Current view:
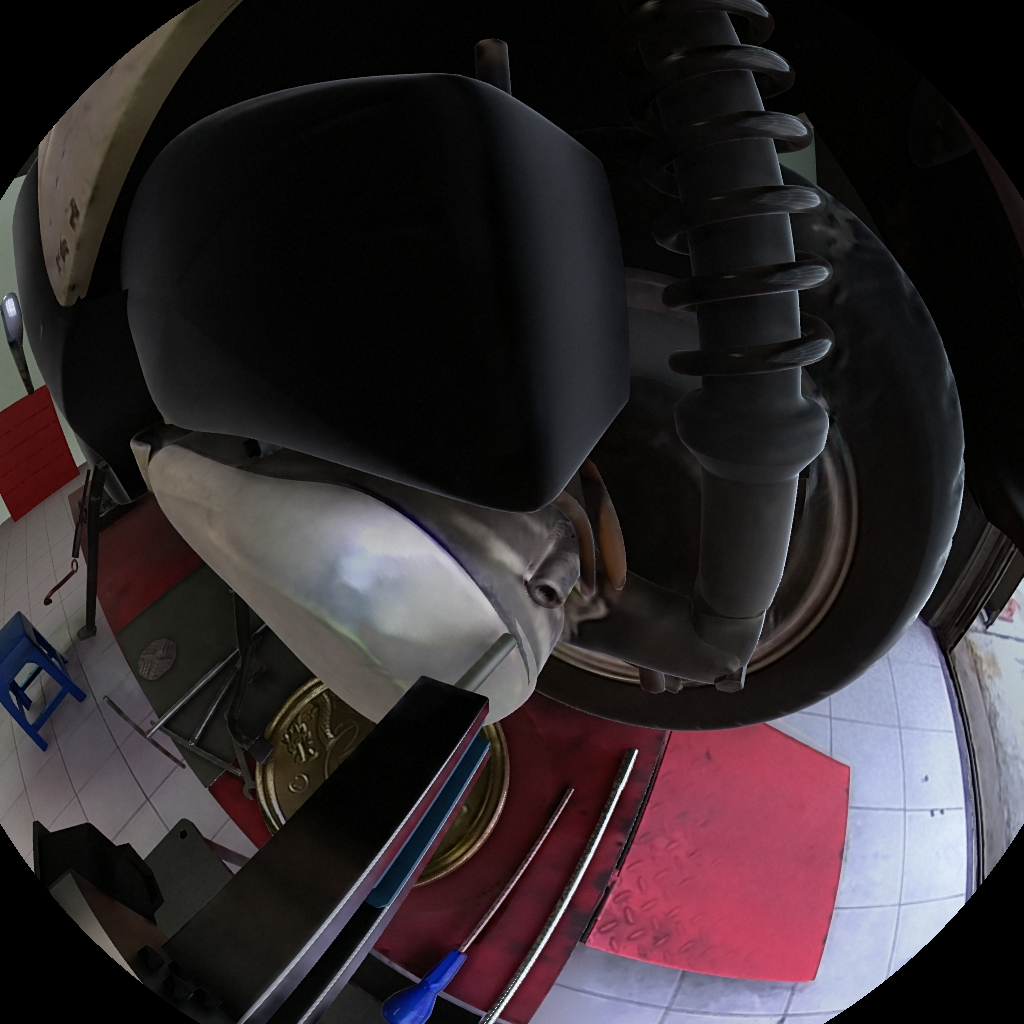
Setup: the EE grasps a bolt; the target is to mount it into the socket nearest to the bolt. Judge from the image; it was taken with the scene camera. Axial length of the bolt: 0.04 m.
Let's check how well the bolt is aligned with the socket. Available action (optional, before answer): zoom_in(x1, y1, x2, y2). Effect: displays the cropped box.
zoom_in(420, 570, 610, 760)
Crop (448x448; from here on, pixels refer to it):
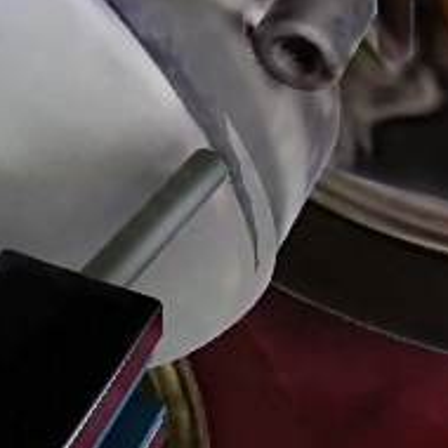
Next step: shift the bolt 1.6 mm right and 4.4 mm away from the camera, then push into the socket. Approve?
No. That move goes the wrong way. Swing the bolt's tail end 6 degrees right and 9 degrees away from the camera, pivoting on its leading end. Shift the bolt 1.6 mm right and 4.4 mm toward the camera. Then guide it straight in.
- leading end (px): [212, 163]
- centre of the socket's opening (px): [294, 57]
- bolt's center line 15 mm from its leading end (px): [153, 227]
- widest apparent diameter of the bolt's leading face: 42 px
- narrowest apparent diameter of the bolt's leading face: 27 px
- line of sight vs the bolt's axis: 50 degrees
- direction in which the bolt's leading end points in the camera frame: [0.50, -0.34, 0.79]
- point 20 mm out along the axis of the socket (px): [233, 151]
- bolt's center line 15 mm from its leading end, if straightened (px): [158, 242]
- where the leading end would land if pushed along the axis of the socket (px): [275, 67]
